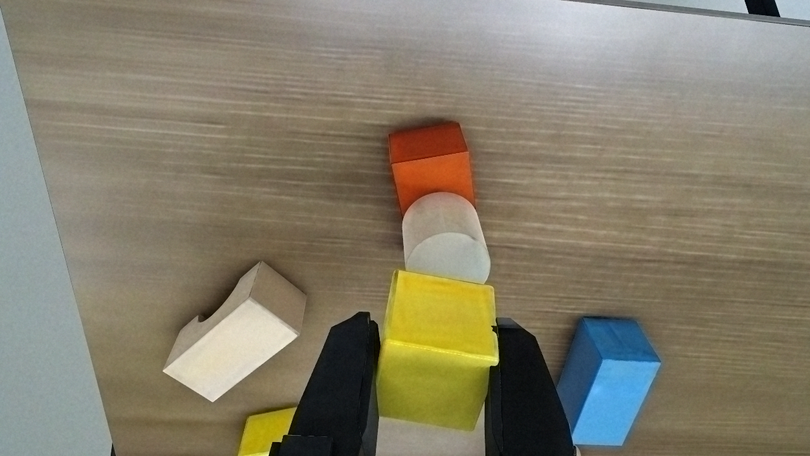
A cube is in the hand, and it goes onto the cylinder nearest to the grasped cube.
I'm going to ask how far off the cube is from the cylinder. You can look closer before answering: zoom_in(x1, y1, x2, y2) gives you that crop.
zoom_in(300, 180, 560, 440)
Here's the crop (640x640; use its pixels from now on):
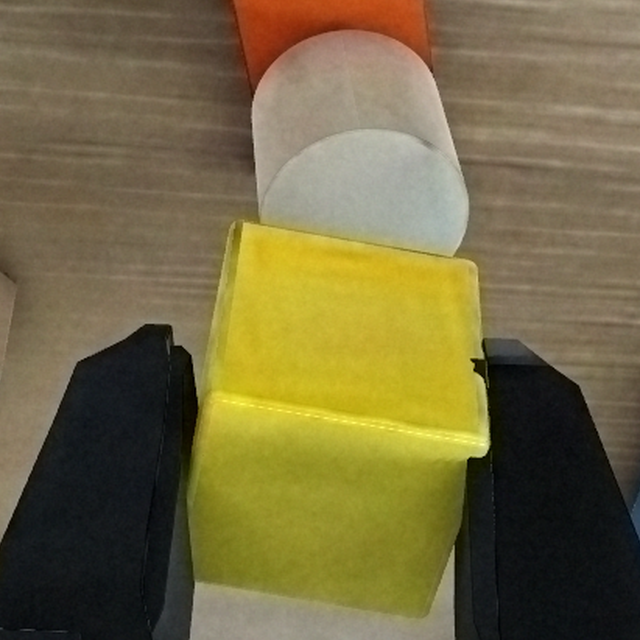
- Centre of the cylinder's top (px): (365, 219)
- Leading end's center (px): (332, 328)
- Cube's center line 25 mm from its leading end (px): (325, 485)
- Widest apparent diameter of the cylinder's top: 210 px
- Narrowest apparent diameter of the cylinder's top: 171 px
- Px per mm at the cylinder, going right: 7.1

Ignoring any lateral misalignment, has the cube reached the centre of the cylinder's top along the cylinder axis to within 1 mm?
No
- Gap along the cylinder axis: 26.7 mm
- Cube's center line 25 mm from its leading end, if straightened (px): (353, 480)
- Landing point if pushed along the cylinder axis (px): (315, 204)

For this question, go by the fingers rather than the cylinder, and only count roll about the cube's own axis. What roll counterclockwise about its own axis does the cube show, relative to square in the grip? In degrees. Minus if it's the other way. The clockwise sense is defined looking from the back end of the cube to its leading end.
-11

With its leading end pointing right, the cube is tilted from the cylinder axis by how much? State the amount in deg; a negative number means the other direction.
7

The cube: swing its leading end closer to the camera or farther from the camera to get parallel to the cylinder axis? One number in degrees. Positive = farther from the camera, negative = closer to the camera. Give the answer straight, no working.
1

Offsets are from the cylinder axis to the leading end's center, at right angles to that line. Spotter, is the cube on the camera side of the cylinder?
Yes

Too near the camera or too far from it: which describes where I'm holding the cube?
Too near the camera.

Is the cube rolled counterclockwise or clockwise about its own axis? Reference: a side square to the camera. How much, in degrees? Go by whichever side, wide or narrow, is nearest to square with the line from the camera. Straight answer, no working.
Clockwise, 9 degrees
